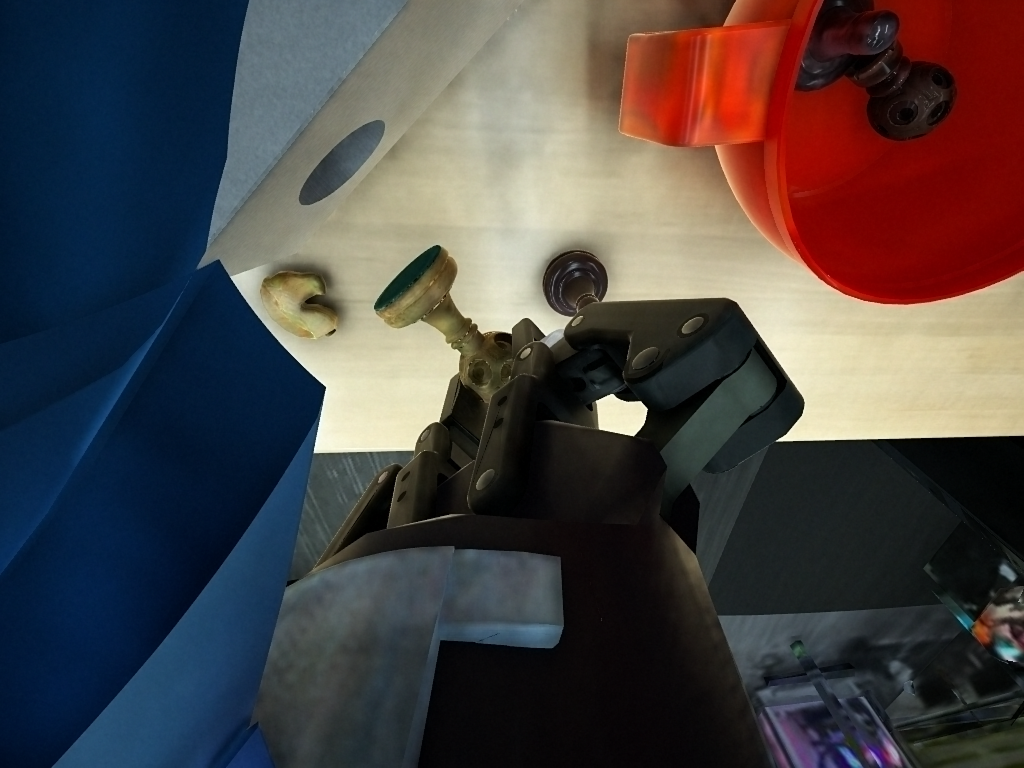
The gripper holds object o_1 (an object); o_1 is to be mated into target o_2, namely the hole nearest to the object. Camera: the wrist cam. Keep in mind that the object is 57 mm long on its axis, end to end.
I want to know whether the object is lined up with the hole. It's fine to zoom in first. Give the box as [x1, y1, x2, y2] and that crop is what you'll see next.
[230, 80, 630, 480]
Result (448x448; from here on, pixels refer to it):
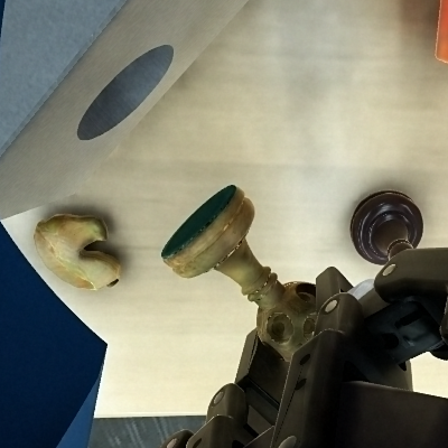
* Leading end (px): [196, 219]
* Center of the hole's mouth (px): [127, 94]
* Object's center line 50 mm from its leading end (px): [305, 332]
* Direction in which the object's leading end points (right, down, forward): [-0.63, -0.65, -0.43]
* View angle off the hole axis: 76.1°
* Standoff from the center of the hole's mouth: 34.0 mm
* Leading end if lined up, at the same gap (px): [220, 195]
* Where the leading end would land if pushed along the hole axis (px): [107, 126]

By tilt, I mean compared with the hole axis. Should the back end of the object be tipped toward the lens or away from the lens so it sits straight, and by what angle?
Toward the lens, 10.5°

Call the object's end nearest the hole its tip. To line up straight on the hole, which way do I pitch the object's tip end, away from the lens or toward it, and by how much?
Away from the lens, 10.5°

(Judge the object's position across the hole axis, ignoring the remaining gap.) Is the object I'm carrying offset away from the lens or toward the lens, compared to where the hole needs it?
It's offset away from the lens.

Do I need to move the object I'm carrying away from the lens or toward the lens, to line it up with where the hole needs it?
I need to move it toward the lens.
